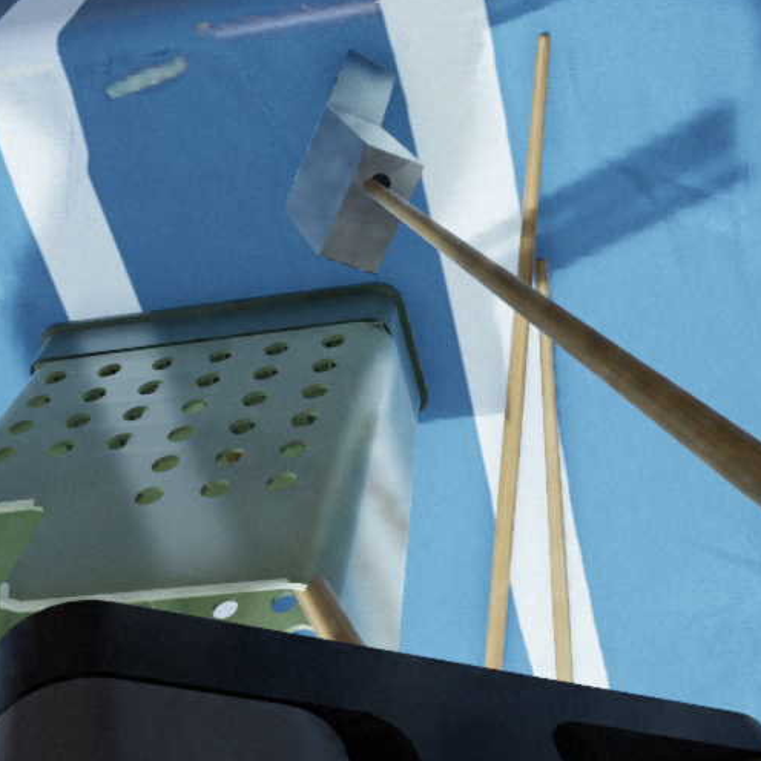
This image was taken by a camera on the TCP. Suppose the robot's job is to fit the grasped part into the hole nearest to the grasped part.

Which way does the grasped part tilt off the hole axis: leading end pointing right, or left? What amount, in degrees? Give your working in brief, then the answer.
Leading end at (367, 183)
50 mm back along its center line: (444, 240)
If it were straight, that would be at (436, 254)
The difference has a component of 8.6 px right
At about 4.36 px/mm, that's 8.6 / 4.36 = 2.0 mm
Its tail end leans asin(2.0 / 50) = 2° that way, so its leading end points left
Answer: 2° left
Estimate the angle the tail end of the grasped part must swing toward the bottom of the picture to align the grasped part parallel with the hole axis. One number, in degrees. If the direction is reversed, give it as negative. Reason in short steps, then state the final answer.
Leading end at (367, 183)
50 mm back along its center line: (444, 240)
If it were straight, that would be at (436, 254)
The difference has a component of 12.0 px toward the top of the picture
At about 4.29 px/mm, that's 12.0 / 4.29 = 2.8 mm
Its tail end leans asin(2.8 / 50) = 3° that way, so its leading end points toward the bottom of the picture
Answer: 3
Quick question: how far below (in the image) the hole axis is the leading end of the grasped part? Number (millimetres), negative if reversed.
-1.4
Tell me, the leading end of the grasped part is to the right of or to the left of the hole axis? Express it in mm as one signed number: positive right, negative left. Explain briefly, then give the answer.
Leading end at (367, 183), hole at (379, 184)
Gap along the axis ≈ 2.4 mm
Pushed straight in, it lands at (364, 181)
Its miss has a component of 15.1 px left
Scale that way ≈ 3.8 px/mm
Offset = 15.1 / 3.8 = 4.0 mm
Answer: -4.0
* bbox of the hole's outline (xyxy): [368, 173, 390, 195]
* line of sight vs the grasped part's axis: 24°
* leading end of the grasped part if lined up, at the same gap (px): (382, 187)
